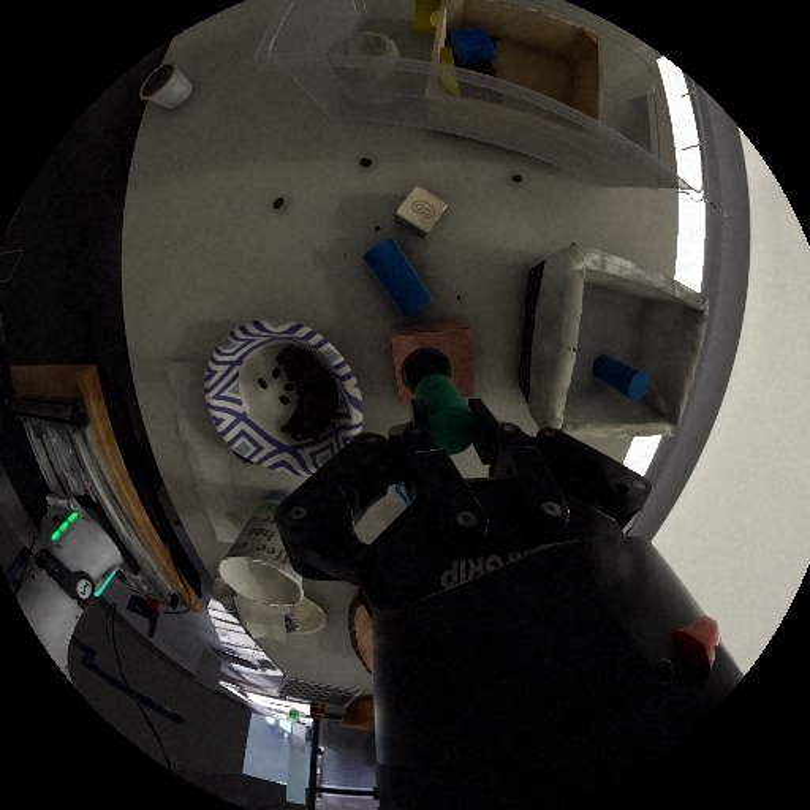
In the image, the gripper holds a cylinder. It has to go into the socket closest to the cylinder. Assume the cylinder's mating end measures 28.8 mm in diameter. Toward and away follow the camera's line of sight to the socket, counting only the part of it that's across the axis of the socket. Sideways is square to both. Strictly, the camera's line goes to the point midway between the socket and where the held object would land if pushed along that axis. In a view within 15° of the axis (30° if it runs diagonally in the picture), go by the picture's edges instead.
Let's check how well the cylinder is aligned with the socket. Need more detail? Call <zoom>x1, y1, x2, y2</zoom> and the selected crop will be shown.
<zoom>310, 310, 470, 470</zoom>
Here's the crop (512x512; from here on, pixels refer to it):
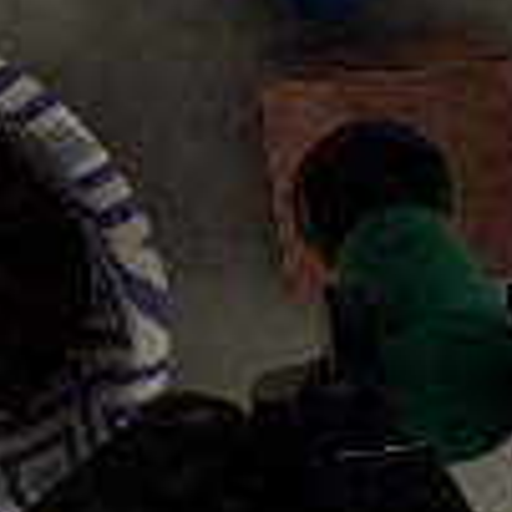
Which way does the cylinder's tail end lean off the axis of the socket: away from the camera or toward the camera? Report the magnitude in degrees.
Toward, 2°
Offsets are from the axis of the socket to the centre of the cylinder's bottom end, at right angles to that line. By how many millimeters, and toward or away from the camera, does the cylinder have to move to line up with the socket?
5.5 mm toward the camera.
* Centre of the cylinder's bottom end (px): [400, 266]
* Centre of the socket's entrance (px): [372, 199]
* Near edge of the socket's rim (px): [347, 137]
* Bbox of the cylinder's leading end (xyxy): [335, 203, 465, 326]
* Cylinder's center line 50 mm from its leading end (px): [442, 366]
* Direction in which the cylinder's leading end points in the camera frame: [-0.05, -0.38, 0.92]
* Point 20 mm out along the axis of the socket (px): [382, 225]
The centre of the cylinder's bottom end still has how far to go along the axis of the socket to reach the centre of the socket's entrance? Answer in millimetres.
Hard to tell at this size: about 26 to 51 mm. A closer look would help.
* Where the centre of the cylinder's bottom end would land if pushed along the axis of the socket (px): [381, 217]
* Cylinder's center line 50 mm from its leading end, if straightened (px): [442, 373]
